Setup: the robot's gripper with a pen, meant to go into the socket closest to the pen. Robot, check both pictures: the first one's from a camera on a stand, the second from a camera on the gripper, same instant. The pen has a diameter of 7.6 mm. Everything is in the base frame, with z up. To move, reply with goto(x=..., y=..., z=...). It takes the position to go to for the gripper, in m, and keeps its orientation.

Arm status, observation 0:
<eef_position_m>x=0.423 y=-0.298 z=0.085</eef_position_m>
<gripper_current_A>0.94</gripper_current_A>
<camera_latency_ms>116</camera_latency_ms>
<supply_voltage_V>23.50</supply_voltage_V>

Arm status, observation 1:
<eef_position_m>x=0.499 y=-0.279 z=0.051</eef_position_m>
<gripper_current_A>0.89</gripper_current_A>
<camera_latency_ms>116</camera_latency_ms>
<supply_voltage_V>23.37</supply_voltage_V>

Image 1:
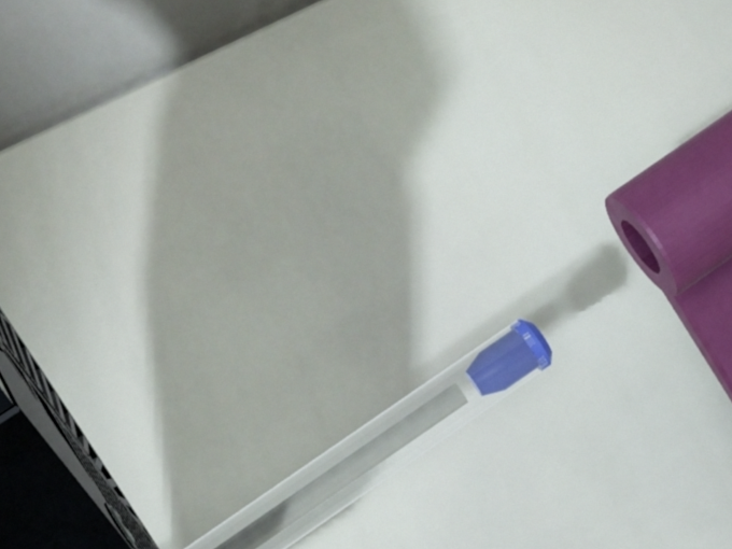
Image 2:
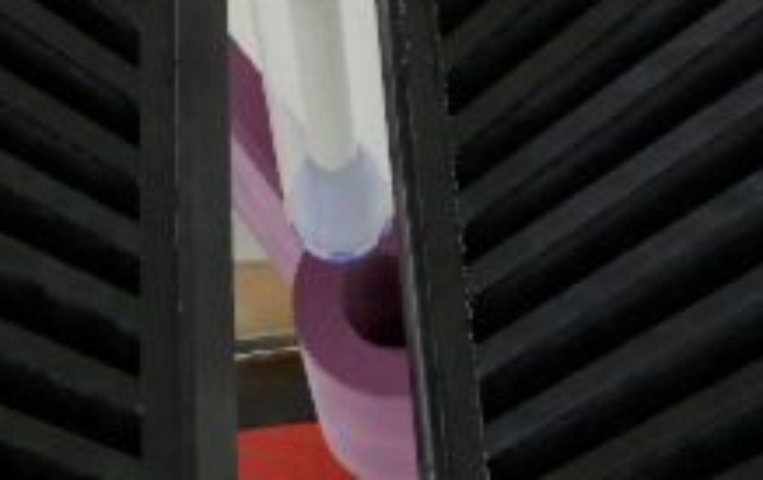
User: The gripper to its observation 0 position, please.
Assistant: goto(x=0.423, y=-0.298, z=0.085)

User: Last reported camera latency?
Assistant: 116 ms

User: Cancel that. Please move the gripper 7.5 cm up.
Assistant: goto(x=0.499, y=-0.279, z=0.126)
